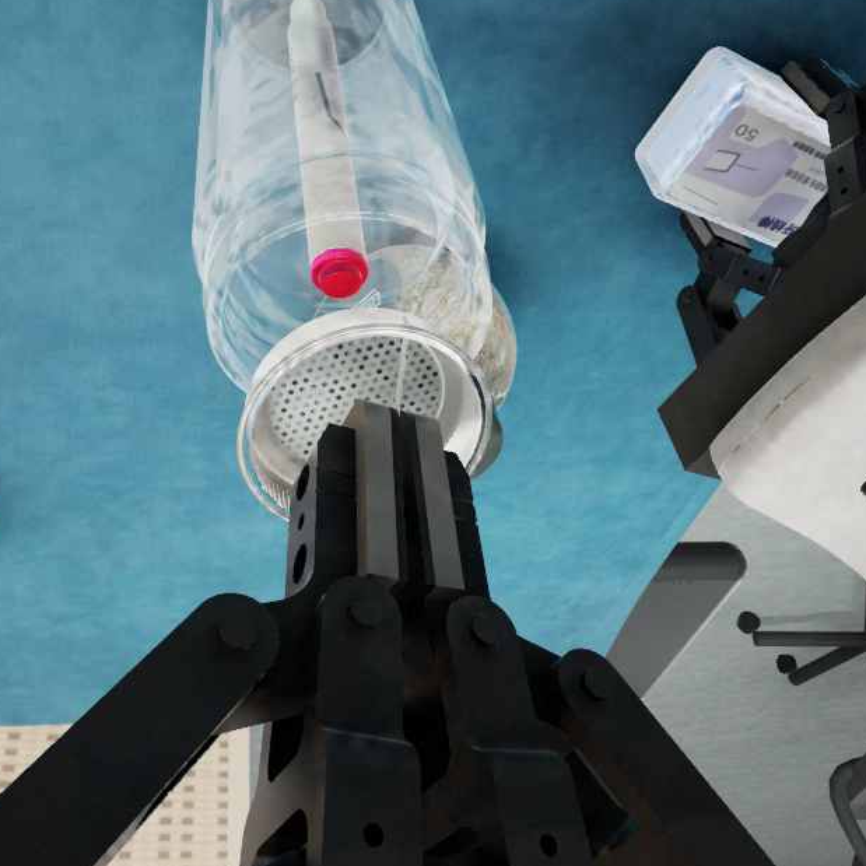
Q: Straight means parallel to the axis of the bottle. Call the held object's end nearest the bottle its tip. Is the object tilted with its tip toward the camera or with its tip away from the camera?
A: It's tilted 12° with its tip away from the camera.

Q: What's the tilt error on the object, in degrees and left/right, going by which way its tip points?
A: 7° left

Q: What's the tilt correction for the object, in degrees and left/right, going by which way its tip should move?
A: 7° right

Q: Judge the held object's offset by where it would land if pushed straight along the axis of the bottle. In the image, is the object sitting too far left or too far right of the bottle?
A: Left

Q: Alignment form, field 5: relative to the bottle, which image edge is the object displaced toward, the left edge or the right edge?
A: Left edge

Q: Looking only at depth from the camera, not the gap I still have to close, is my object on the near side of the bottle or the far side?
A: It's on the far side.

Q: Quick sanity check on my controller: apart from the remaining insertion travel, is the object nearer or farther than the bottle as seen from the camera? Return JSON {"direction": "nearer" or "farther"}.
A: {"direction": "farther"}
